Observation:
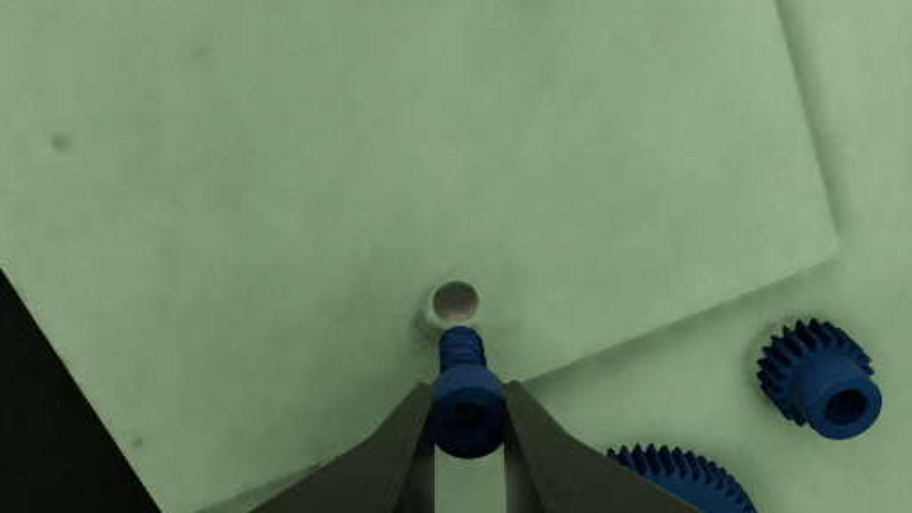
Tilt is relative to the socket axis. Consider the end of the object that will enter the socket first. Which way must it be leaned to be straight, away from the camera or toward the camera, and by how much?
Toward the camera, 2°
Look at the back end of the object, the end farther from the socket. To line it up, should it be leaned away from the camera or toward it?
Away
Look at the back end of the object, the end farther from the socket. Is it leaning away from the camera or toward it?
Toward it
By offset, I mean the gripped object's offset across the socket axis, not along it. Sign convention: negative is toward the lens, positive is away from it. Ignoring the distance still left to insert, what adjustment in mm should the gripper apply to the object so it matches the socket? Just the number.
-1.6
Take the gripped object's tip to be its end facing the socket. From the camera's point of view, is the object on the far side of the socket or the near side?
The far side
